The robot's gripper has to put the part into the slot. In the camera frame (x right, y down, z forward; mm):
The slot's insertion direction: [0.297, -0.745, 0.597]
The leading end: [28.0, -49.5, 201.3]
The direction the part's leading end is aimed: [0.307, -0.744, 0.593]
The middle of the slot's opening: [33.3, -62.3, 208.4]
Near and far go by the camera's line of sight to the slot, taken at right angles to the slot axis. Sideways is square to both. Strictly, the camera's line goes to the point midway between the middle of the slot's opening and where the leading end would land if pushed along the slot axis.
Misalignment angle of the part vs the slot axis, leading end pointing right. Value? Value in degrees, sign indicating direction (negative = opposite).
1
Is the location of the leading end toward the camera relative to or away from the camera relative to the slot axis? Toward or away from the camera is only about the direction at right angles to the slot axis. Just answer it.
away
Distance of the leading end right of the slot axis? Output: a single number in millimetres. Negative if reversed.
0
